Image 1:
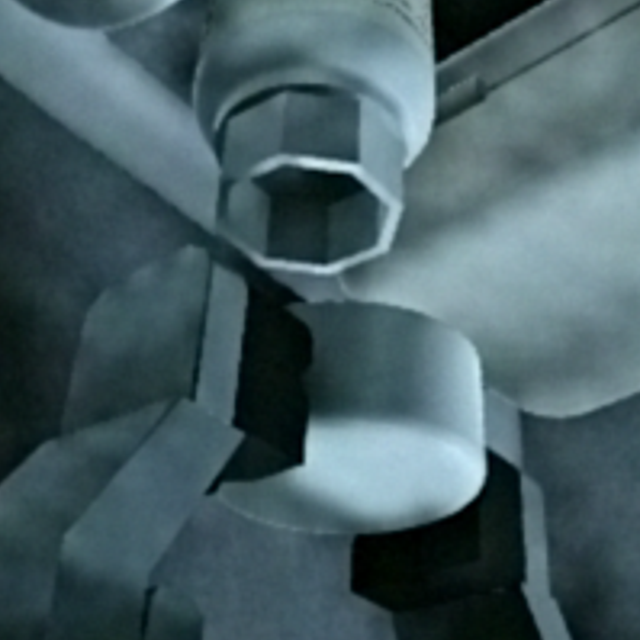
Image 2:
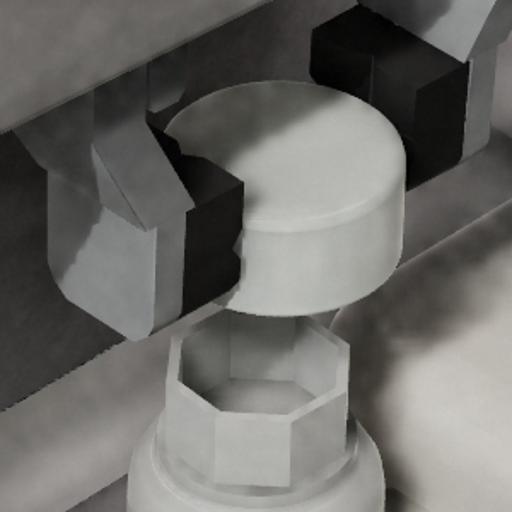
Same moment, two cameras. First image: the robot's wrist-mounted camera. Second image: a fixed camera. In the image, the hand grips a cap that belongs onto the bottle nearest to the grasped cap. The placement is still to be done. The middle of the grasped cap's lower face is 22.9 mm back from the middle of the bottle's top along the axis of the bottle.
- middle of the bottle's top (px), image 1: (306, 218)
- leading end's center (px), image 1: (345, 370)
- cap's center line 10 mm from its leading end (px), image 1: (343, 451)
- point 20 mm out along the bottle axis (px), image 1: (298, 355)
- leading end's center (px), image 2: (280, 243)
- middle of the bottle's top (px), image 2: (258, 363)
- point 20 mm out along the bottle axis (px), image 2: (261, 236)
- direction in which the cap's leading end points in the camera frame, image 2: [-0.05, 0.77, 0.63]
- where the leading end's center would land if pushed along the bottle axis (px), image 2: (277, 389)
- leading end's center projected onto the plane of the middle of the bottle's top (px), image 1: (349, 210)
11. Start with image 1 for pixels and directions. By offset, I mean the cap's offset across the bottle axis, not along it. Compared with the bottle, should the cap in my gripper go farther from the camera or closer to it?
It should go farther from the camera.
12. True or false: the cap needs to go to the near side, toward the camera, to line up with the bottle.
False
